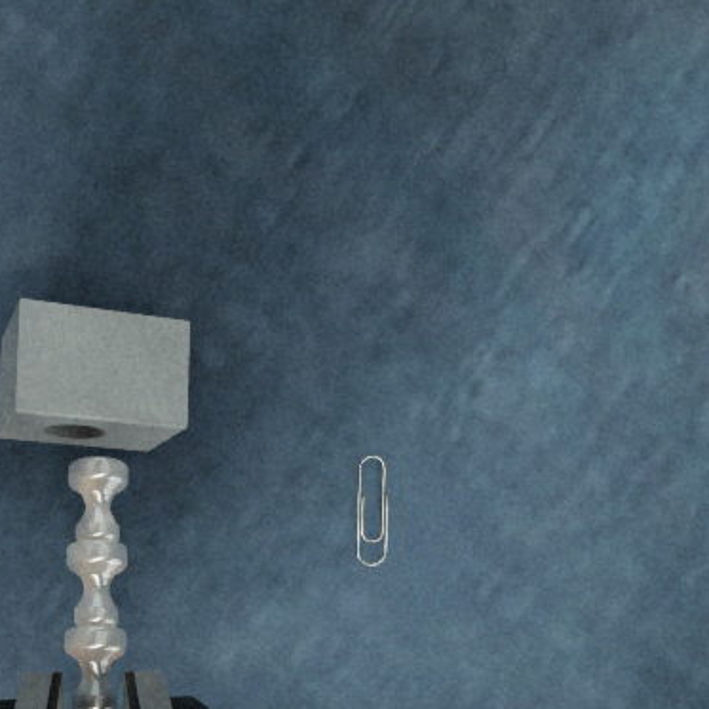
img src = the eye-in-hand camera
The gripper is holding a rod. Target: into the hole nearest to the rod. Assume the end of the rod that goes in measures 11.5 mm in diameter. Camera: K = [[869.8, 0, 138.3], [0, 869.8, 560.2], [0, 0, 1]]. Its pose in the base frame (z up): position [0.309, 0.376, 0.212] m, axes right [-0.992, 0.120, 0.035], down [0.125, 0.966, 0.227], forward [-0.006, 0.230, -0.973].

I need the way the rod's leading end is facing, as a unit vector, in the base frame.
[-0.13, -0.90, -0.42]
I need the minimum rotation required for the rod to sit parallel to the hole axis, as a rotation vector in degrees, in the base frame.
[-8, 2, -1]
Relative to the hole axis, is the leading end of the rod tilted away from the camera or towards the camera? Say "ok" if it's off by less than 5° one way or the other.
Away
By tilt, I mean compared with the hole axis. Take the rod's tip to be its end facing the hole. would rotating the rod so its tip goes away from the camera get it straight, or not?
no
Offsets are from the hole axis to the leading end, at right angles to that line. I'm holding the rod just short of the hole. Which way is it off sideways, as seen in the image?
Right.
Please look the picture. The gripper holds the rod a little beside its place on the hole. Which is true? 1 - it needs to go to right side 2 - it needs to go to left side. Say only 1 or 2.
2
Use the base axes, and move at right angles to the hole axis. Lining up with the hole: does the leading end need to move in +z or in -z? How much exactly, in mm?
-z, 1 mm
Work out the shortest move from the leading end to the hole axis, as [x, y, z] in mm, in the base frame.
[4.8, -0.6, -0.7]
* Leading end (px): [98, 464]
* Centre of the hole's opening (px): [74, 431]
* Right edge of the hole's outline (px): [106, 433]
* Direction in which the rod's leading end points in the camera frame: [0.00, -0.98, 0.20]
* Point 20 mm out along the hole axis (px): [70, 533]
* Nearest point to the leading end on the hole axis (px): [73, 464]
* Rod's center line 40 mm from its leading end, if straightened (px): [91, 672]
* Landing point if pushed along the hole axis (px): [99, 432]
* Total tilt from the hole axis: 8°
